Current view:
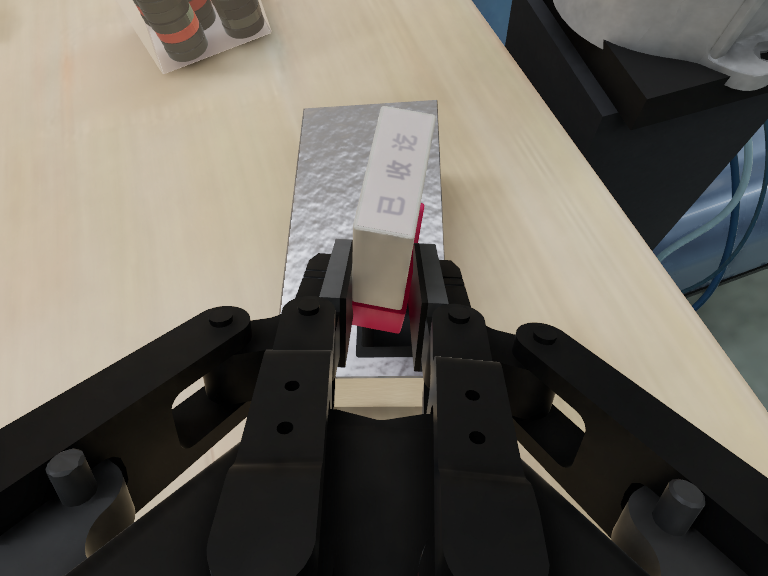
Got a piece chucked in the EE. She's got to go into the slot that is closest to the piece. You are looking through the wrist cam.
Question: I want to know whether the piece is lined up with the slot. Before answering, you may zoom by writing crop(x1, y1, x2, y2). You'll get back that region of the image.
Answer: crop(270, 130, 560, 420)
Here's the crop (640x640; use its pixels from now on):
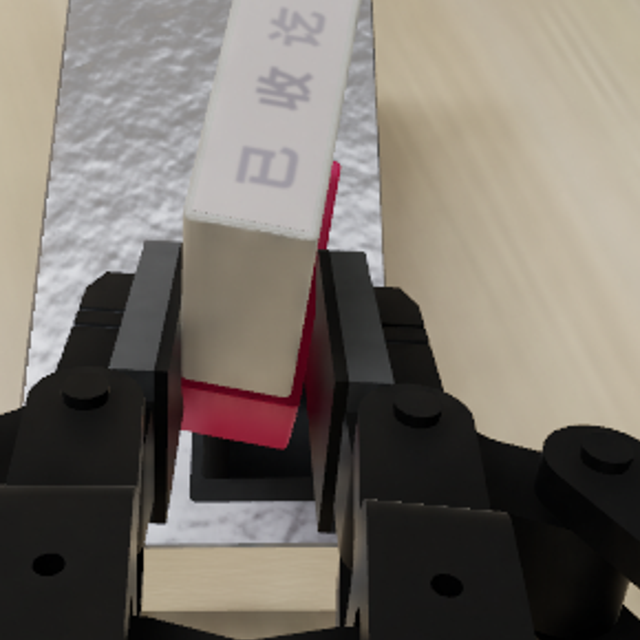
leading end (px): [252, 325]
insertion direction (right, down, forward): [0.10, 0.42, 0.90]
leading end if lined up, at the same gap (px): [250, 326]
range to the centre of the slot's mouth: 17.7 cm

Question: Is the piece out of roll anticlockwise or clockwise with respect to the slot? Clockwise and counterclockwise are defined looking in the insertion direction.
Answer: clockwise

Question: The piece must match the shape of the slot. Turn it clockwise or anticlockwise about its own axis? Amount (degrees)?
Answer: anticlockwise, 10 degrees
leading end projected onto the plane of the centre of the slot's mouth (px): [261, 368]
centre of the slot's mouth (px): [260, 368]
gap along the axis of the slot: 17 mm
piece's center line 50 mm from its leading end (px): [270, 162]
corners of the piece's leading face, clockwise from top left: [221, 211], [326, 230], [286, 450], [173, 429]

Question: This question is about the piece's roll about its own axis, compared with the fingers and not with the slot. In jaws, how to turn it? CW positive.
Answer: -8°

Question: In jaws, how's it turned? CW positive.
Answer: +8°

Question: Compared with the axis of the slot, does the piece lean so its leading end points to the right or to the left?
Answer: left

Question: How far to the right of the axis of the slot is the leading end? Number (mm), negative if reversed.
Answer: 0

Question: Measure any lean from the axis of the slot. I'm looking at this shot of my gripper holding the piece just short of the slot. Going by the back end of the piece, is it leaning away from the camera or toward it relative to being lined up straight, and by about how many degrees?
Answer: Toward the camera, 6°

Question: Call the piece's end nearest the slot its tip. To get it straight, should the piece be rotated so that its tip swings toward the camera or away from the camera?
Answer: Toward the camera
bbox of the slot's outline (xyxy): [201, 266, 316, 479]
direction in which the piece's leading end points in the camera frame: [-0.04, 0.35, 0.94]
